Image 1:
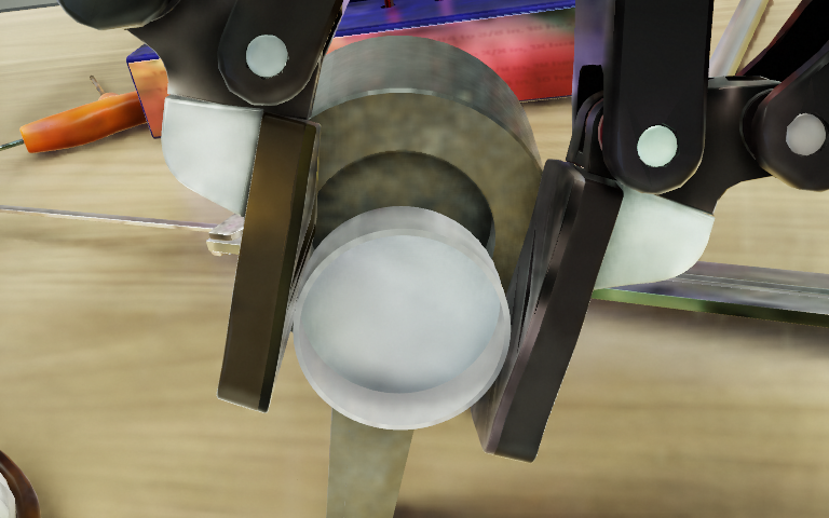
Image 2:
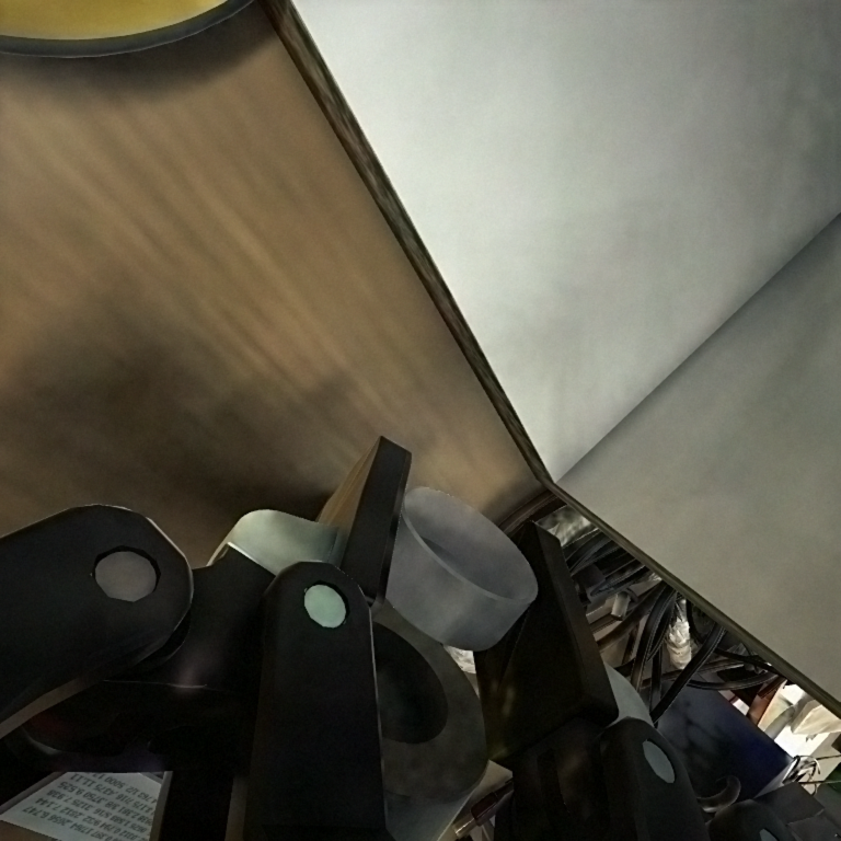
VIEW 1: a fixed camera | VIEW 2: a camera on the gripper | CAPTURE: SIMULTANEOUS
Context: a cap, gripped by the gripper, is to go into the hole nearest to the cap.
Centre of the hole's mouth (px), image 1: [400, 239]
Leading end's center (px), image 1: [400, 300]
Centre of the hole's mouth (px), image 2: [379, 671]
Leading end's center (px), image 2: [433, 587]
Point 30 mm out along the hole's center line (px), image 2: [467, 535]
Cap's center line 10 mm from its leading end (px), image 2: [465, 545]
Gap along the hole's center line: 18.6 mm
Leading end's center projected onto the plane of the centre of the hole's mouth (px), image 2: [379, 670]
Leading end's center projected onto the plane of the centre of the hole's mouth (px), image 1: [399, 241]
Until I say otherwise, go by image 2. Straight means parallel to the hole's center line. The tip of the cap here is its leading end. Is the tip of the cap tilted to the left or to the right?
The tip is tilted to the left.
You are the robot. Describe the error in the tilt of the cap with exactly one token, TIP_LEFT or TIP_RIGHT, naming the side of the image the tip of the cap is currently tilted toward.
TIP_LEFT
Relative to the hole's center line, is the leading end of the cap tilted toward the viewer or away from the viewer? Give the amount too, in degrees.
6.3 degrees away
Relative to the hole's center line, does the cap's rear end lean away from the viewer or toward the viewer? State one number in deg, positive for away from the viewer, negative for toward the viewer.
-6.3
